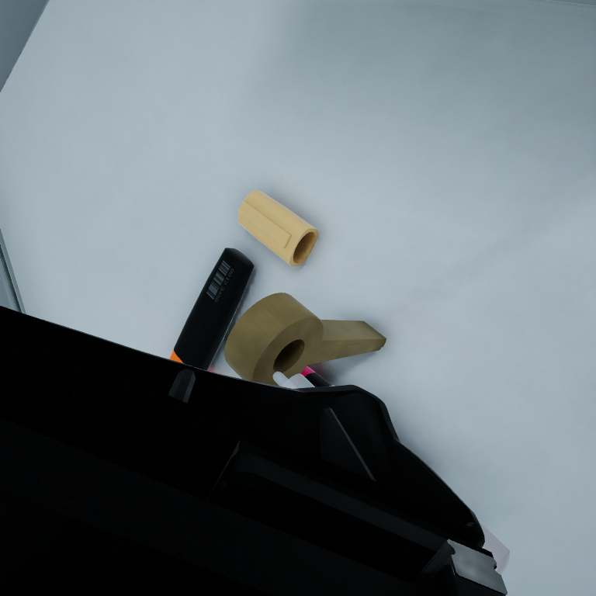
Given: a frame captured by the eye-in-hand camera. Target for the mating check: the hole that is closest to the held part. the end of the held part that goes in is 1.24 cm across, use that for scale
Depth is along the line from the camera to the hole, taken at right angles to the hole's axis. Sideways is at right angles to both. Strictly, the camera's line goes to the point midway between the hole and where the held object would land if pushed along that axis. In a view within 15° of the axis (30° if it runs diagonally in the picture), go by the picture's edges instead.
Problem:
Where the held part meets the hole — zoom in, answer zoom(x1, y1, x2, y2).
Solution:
zoom(220, 320, 340, 440)
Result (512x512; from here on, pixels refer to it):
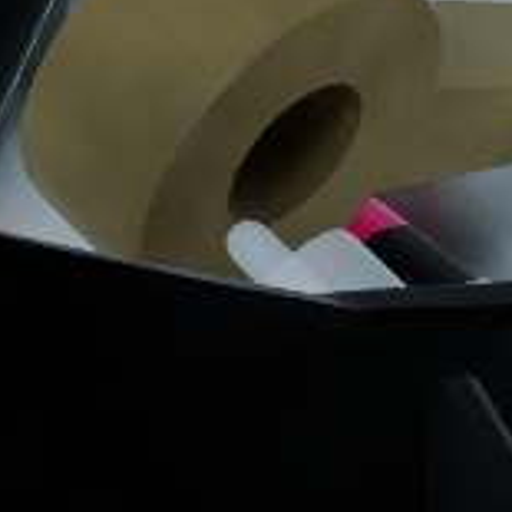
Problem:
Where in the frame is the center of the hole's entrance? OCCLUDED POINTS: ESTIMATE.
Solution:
[296, 156]
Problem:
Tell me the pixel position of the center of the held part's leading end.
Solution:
[234, 228]
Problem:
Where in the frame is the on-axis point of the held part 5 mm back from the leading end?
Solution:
[274, 267]
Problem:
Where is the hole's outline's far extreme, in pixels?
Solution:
[324, 184]
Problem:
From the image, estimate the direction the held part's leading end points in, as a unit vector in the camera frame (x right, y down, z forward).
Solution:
[-0.68, -0.58, 0.45]
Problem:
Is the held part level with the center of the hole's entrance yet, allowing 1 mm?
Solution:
yes
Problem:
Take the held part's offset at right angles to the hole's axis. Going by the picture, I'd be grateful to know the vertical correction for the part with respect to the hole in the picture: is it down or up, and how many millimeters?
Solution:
Up, 7.9 mm
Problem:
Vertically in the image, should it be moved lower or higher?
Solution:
Higher
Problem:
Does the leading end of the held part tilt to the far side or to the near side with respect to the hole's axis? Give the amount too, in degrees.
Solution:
near side, 4°
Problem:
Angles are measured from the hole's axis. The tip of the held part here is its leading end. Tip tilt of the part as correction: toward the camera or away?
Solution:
As correction, the tip should be tilted 4° away from the camera.
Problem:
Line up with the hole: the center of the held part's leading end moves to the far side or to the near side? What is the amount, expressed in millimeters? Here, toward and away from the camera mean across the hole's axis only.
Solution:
far side, 0.3 mm
